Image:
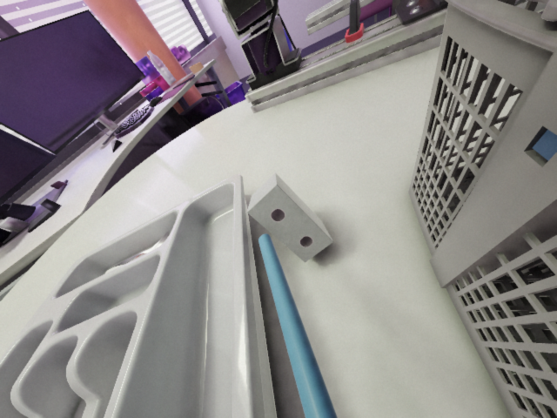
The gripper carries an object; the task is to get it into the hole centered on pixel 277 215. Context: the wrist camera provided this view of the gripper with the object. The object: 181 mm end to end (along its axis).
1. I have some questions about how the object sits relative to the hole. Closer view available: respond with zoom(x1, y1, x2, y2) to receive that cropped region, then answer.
zoom(220, 190, 320, 290)
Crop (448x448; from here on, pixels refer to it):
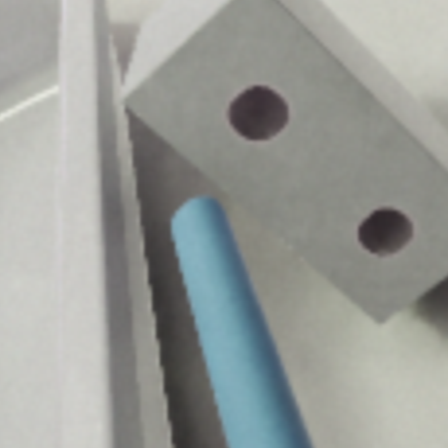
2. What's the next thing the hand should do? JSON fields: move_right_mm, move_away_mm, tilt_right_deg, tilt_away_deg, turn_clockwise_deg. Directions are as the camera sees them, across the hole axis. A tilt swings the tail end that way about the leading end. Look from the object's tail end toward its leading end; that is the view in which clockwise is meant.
{"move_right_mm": 8.9, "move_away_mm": -8.5, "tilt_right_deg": -12, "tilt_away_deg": 0, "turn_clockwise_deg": 0}
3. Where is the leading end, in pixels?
(198, 218)
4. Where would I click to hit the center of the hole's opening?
(258, 114)
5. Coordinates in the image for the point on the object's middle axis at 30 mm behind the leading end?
(248, 376)
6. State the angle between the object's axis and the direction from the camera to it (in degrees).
34°
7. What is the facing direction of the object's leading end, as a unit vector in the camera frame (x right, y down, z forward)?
[-0.25, -0.39, 0.89]
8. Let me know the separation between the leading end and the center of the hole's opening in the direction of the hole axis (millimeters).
15.0 mm
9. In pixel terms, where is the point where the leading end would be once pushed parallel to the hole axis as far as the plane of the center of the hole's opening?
(201, 164)
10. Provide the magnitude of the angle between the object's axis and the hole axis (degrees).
12°
